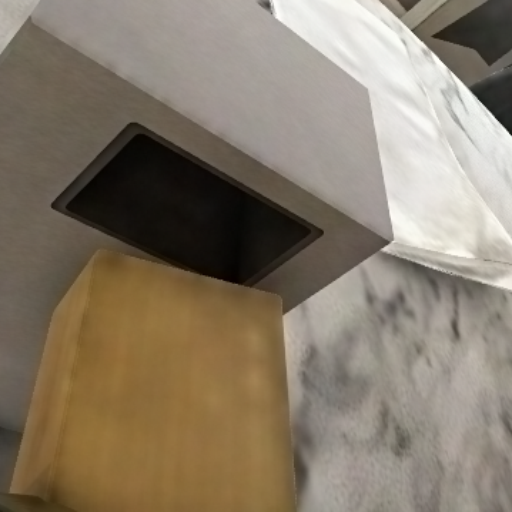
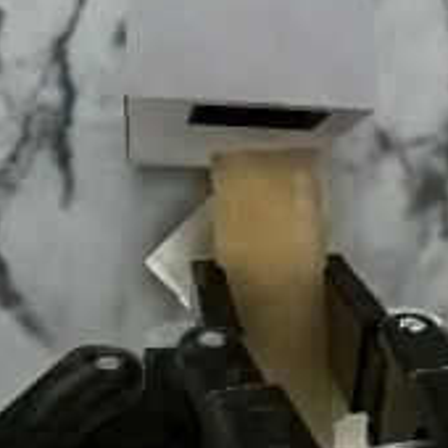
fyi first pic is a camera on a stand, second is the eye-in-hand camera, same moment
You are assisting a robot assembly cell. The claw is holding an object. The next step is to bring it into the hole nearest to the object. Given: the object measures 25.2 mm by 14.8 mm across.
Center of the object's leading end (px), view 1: [171, 301]
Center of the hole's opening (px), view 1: [193, 220]
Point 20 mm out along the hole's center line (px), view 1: [169, 364]
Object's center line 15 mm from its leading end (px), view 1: [161, 422]
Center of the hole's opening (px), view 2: [256, 118]
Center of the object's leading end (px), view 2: [263, 155]
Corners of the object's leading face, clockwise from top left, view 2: [209, 153], [318, 146], [312, 158], [212, 164]
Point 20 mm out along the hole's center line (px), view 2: [255, 204]
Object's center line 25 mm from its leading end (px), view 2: [270, 260]
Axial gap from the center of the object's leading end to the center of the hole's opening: 7 mm
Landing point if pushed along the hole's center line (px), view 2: [263, 125]
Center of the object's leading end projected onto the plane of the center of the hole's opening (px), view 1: [179, 255]
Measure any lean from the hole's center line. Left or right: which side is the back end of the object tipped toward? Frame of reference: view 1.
Right
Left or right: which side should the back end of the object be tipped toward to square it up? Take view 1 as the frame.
Left
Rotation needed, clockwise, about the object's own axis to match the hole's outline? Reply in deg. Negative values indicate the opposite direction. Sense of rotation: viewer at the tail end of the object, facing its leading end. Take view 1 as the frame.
+8.7
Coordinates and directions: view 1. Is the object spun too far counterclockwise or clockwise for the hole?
Counterclockwise
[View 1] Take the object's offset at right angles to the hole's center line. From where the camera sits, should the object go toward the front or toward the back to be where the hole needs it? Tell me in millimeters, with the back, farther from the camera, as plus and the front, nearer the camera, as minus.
-8 mm
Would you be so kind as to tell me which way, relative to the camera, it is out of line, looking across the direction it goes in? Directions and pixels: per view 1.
Away from the camera
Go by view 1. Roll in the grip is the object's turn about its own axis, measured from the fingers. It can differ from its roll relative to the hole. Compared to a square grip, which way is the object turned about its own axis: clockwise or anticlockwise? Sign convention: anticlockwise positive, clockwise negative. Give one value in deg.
+9.5
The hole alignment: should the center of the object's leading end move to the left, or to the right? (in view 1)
Right
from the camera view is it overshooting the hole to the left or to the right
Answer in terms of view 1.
to the left
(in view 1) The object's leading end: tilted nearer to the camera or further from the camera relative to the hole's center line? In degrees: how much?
1.4° nearer
